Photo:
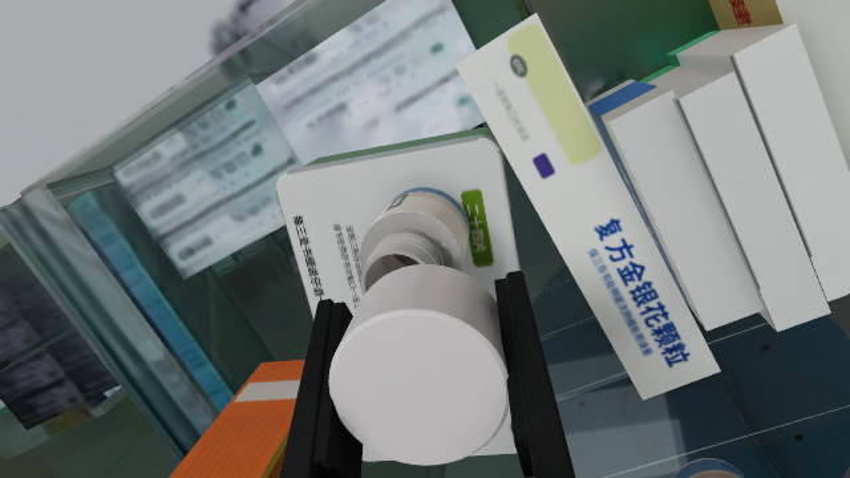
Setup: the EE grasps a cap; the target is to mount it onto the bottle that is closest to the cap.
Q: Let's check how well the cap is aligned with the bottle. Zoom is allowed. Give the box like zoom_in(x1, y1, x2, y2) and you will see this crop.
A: zoom_in(310, 150, 600, 440)
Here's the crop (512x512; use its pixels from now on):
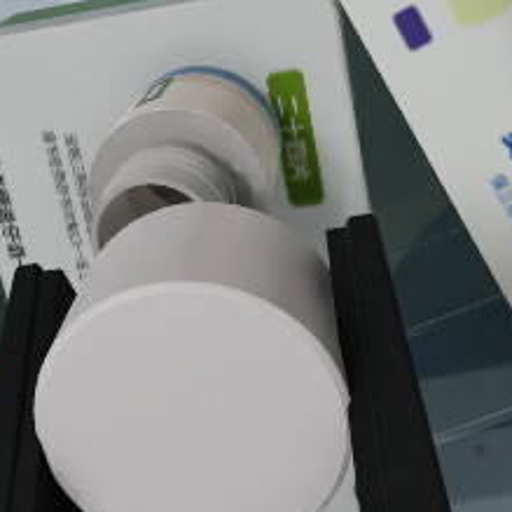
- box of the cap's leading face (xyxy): [79, 201, 345, 439]
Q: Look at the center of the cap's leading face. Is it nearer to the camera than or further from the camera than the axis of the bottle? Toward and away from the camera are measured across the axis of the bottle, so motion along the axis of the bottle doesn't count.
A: nearer
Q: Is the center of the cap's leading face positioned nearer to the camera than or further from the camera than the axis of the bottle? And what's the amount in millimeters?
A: 11 mm nearer
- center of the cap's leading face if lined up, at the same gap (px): [101, 348]
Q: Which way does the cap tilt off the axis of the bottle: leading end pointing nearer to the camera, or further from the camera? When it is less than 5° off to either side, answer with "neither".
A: neither
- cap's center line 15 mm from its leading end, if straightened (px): [195, 380]
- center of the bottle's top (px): [154, 240]
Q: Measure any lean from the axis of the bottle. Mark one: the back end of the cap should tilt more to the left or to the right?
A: left
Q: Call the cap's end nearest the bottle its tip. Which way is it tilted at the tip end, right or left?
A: left
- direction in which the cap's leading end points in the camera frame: [0.10, -0.32, 0.94]
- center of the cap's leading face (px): [211, 325]
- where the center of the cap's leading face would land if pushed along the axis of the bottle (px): [242, 220]
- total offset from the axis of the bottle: 18 mm
